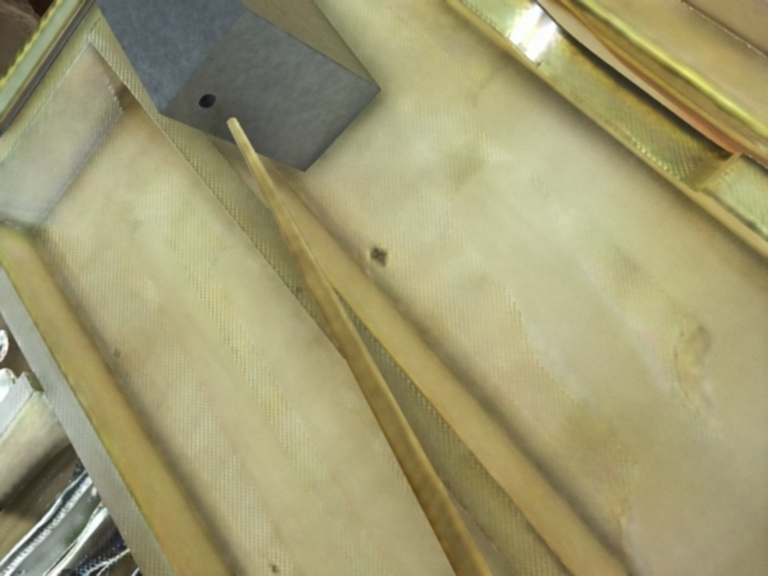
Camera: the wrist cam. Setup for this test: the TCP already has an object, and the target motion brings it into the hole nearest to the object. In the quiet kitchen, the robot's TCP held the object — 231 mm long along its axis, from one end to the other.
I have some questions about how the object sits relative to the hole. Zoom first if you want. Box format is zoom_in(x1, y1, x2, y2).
zoom_in(170, 90, 290, 210)
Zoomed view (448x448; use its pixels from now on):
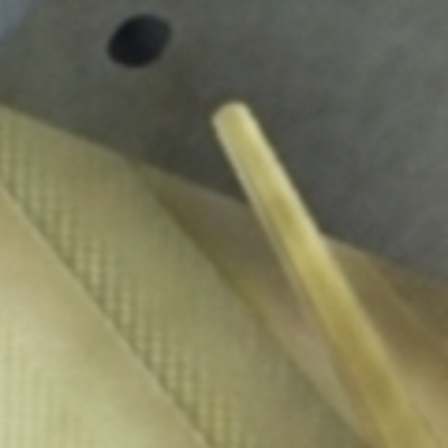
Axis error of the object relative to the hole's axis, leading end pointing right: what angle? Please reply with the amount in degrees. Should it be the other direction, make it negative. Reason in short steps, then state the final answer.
Leading end at (230, 116)
20 mm back along its center line: (326, 296)
If it were straight, that would be at (338, 288)
The difference has a component of 14.3 px left
At about 13.14 px/mm, that's 14.3 / 13.14 = 1.1 mm
Its tail end leans asin(1.1 / 20) = 3° that way, so its leading end points right
Answer: 3
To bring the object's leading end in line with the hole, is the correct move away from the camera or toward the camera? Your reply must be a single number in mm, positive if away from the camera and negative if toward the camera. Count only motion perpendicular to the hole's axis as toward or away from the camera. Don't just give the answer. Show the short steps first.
Leading end at (230, 116), hole at (139, 41)
Gap along the axis ≈ 10.1 mm
Pushed straight in, it lands at (179, 34)
Its miss has a component of 14.7 px away from the camera
Scale that way ≈ 8.93 px/mm
Offset = 14.7 / 8.93 = 1.6 mm
Answer: -1.6
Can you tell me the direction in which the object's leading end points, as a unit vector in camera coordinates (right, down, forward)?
[-0.45, -0.77, 0.45]
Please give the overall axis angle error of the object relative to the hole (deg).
3
